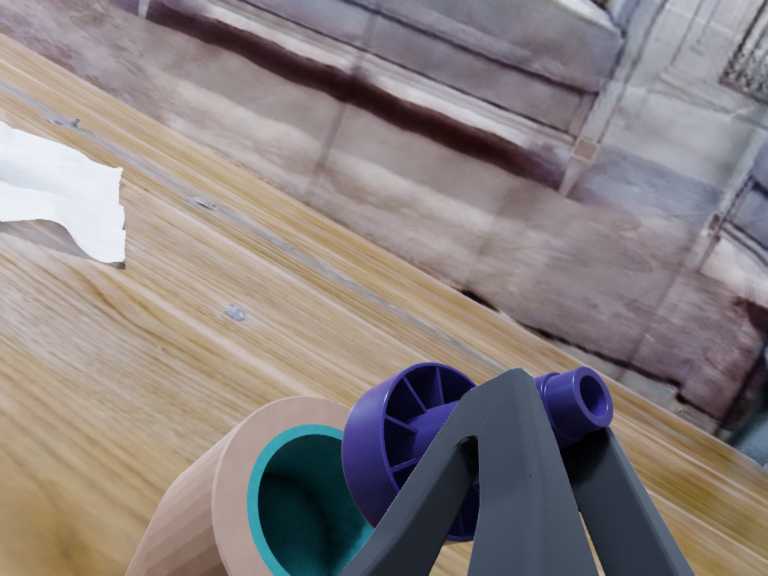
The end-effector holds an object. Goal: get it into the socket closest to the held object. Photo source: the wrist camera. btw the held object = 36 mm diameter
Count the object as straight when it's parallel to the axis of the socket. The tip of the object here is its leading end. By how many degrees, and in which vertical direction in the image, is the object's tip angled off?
6.6° up

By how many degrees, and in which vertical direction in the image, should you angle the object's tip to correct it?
6.6° down

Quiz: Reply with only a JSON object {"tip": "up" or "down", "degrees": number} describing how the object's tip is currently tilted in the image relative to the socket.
{"tip": "up", "degrees": 6.6}
